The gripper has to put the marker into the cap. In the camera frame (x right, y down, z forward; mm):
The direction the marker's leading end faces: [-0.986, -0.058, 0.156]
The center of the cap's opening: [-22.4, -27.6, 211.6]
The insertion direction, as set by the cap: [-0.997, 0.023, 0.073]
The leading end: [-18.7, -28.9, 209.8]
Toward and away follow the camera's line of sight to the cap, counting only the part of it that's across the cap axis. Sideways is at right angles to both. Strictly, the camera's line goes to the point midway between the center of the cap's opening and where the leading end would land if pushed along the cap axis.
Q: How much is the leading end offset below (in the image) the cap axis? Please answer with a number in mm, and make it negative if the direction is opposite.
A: -1

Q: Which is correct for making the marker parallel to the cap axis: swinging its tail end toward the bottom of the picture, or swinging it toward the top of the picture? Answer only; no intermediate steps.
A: Up

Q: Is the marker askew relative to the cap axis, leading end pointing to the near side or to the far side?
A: Far side

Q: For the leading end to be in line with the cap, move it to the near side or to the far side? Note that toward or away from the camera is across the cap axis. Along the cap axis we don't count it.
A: Far side
